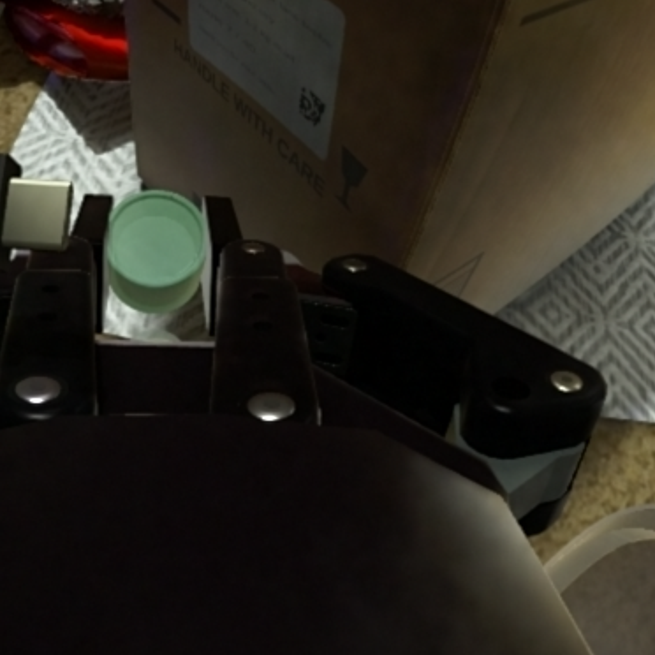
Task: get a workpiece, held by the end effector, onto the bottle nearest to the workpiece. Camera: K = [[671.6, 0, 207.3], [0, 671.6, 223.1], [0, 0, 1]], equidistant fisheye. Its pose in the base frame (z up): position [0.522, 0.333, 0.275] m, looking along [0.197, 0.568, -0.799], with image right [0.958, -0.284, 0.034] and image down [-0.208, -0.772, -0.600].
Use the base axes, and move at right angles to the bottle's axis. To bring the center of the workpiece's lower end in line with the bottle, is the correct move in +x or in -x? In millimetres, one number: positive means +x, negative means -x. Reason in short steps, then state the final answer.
Move right ≈ -1.6 mm, along [0.98, -0.18, 0.00]
Move away from the camera ≈ -8.3 mm, along [0.18, 0.98, 0.00]
x: -1.6 × 0.98 + -8.3 × 0.18 = -3.1 mm
=> -3.1
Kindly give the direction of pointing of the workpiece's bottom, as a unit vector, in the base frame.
[0.00, 0.21, -0.98]
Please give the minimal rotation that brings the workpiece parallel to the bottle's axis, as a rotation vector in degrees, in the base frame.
[-12, 0, 0]
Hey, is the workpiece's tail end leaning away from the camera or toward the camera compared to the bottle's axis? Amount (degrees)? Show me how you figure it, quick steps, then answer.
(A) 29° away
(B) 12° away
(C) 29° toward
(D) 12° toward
If it were straight, the workpiece would be seen about 33° from end-on
It's seen about 21° from end-on
Its tail end leans 33 - 21 = 12° toward the camera, so its bottom points away from the camera
=> D
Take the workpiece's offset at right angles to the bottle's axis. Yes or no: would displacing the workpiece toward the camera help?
Yes
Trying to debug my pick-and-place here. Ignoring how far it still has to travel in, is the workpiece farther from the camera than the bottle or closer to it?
Farther
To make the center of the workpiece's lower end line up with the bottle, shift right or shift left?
left
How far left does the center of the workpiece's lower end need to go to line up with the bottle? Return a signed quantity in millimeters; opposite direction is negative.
1.6
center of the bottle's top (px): (154, 357)
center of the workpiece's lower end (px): (154, 269)
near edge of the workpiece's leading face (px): (156, 314)
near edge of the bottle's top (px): (156, 387)
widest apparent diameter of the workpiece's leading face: 95 px
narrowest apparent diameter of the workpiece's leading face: 88 px
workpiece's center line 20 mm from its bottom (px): (156, 237)
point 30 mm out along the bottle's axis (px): (150, 307)
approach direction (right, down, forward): [-0.03, 0.60, 0.80]
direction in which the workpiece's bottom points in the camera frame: [-0.10, 0.43, 0.90]
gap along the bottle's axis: 35.0 mm
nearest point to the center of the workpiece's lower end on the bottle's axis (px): (149, 297)
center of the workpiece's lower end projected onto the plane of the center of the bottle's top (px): (157, 332)
